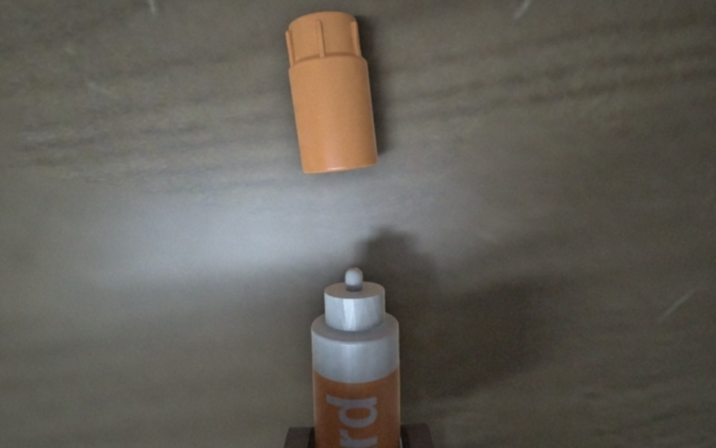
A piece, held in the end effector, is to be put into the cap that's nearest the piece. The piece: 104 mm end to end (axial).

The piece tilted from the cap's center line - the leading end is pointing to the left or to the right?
right
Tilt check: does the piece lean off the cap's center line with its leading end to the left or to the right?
right
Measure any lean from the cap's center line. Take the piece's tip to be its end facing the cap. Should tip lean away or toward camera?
toward
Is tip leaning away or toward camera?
away
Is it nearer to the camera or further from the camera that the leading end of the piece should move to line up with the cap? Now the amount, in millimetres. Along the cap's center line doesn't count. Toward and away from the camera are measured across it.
Can't tell exactly from this view: probably between 1.0 mm nearer and 13.0 mm further. A closer look or another angle would help.
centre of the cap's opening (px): (340,168)
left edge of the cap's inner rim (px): (309,171)
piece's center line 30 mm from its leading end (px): (357,403)
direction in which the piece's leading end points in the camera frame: [-0.02, -0.99, -0.10]
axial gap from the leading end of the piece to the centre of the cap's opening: 20.0 mm
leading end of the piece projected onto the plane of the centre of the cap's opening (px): (341,170)
